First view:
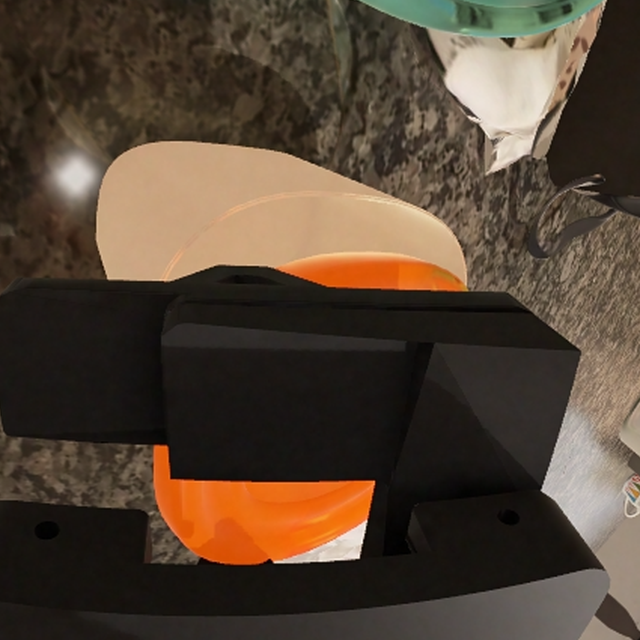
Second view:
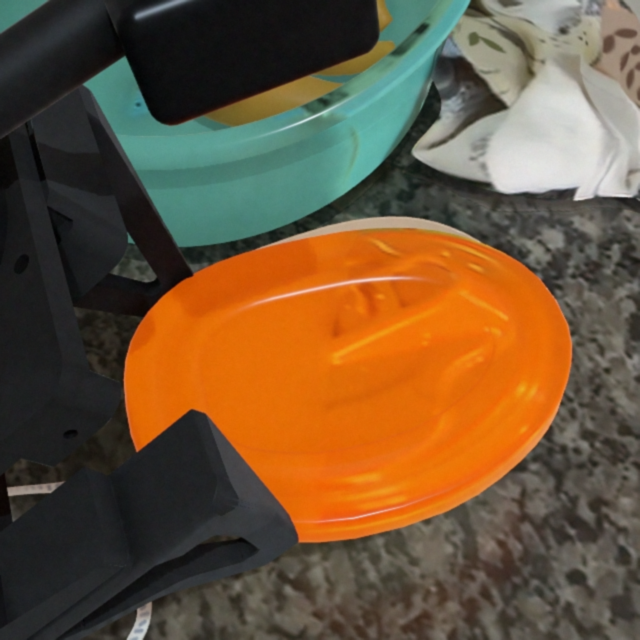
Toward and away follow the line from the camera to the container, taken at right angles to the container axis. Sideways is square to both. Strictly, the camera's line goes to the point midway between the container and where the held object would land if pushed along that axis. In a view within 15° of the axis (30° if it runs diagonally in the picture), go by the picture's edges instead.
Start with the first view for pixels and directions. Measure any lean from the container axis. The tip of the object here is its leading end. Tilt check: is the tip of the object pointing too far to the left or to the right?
left
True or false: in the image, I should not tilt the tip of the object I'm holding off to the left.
True
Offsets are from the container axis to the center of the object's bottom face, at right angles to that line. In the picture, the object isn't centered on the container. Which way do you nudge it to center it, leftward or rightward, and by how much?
Rightward, 14.7 mm
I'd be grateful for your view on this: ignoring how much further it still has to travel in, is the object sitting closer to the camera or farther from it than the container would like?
farther
